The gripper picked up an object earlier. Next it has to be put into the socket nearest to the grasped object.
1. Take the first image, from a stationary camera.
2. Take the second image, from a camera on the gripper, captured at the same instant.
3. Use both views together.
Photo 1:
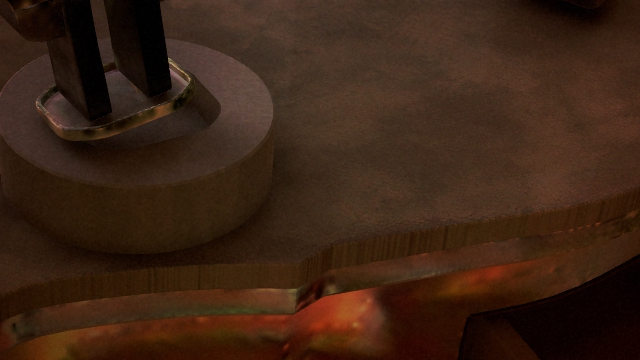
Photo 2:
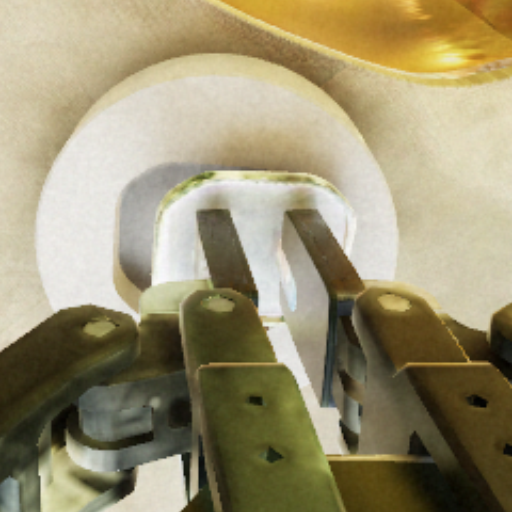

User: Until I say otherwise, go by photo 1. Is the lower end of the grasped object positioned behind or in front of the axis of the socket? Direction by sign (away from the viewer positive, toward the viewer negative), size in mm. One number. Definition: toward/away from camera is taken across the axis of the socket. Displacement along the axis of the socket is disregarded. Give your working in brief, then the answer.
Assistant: Photo 1: leading end at (117, 101), socket at (137, 104)
Photo 2: leading end at (249, 247), socket at (211, 250)
Let g be the gap along the axis, d the offset away from photo 1's camera, and s the offset to the right in photo 1
s ≈ -5.5 mm
In photo 1 it looks 0.8 mm out along the axis: 0.84 g + 0.54 d + 0.01 s = 0.8
In photo 2 it looks -1.1 mm out along the axis: 0.39 g + 0.83 d - 0.41 s = -1.1
Solving: g = 5.2 mm, d = -6.5 mm
So: -6.5

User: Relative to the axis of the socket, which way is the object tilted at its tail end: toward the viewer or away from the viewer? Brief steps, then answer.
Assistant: If it were straight, the object would be seen about 57° from end-on
It's seen about 64° from end-on
Its tail end leans 64 - 57 = 7° away from the viewer, so its leading end points toward the viewer
So: Away

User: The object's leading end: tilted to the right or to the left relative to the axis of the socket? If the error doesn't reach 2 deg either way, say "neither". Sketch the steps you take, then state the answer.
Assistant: Leading end at (117, 101)
10 mm back along its center line: (109, 68)
If it were straight, that would be at (116, 70)
The difference has a component of 7.5 px to the left
At about 3.78 px/mm, that's 7.5 / 3.78 = 2.0 mm
Its tail end leans asin(2.0 / 10) = 12° that way, so its leading end points to the right
So: Right
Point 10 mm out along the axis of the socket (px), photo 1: (137, 73)
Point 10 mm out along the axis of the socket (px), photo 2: (210, 269)
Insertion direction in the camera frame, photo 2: [0.13, -0.30, 0.94]
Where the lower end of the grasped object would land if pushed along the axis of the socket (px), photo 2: (248, 237)
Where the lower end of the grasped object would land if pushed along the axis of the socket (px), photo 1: (117, 117)

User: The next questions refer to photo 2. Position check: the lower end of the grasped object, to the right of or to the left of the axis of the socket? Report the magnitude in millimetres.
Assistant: Right, 7.9 mm

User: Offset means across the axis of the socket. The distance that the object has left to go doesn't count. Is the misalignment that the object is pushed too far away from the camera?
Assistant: No

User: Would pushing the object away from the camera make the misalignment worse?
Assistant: No
